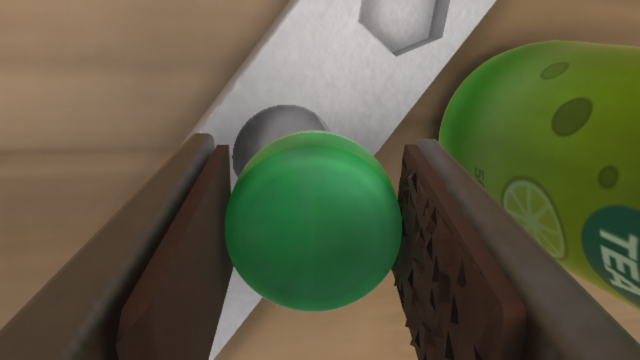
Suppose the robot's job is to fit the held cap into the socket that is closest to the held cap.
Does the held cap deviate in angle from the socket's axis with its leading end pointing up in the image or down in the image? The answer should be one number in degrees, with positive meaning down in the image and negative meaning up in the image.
-0.4
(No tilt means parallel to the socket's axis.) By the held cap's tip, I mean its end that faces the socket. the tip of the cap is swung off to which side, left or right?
right
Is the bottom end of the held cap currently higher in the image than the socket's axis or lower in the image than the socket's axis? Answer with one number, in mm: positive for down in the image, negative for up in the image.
-3
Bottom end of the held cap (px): (313, 205)
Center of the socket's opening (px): (285, 157)
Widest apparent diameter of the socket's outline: 106 px
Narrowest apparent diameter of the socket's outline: 101 px
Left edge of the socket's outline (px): (232, 160)
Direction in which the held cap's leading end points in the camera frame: [-0.01, -0.28, 0.96]
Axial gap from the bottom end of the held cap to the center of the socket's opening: 51 mm
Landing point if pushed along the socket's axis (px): (272, 149)
